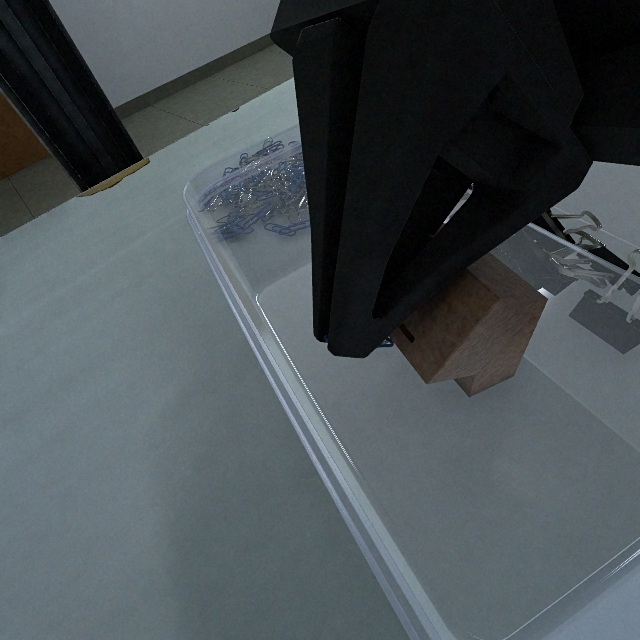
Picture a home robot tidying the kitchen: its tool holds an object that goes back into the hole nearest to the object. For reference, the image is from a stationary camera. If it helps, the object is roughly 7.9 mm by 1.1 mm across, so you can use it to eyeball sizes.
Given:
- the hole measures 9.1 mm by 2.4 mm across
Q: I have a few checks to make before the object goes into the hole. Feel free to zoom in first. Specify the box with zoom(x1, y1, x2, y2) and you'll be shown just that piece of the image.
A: zoom(360, 280, 460, 380)
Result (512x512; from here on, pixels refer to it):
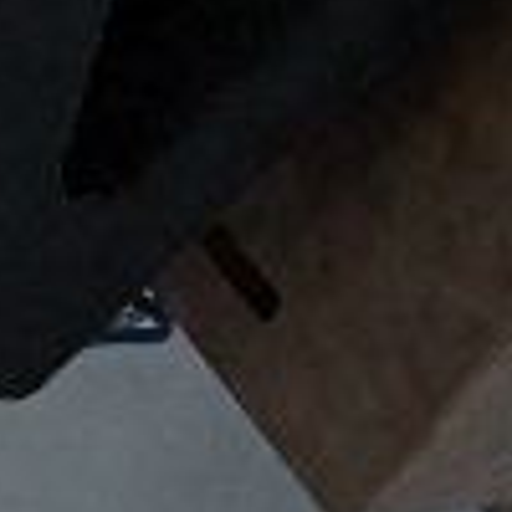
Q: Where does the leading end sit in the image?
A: (158,309)
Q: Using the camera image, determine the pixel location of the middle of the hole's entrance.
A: (235,266)
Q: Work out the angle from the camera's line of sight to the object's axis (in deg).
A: 42 degrees
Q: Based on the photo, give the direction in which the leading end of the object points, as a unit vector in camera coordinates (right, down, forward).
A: [0.80, 0.03, 0.60]
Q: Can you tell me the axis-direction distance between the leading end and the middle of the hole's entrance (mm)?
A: 4.3 mm
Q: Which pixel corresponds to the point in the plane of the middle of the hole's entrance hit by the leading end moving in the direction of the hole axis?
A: (202,305)
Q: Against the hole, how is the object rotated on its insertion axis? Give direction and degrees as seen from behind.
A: Anticlockwise 14°
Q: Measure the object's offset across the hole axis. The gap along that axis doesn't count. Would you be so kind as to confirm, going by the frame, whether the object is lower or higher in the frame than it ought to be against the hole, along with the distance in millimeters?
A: Lower, 2.5 mm
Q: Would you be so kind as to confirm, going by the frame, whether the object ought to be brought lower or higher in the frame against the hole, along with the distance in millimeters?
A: Higher, 2.5 mm
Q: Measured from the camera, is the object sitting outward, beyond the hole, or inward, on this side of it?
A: Outward
